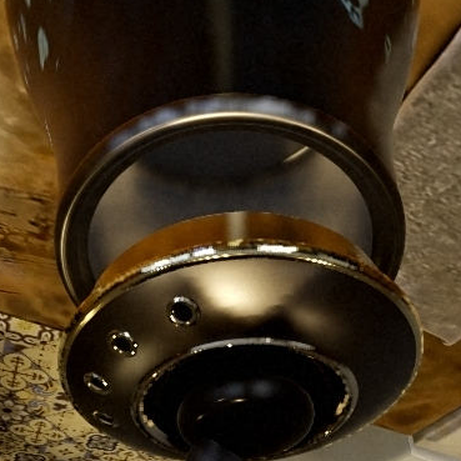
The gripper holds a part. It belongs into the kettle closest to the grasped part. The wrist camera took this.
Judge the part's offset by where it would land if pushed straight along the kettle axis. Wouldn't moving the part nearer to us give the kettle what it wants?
No
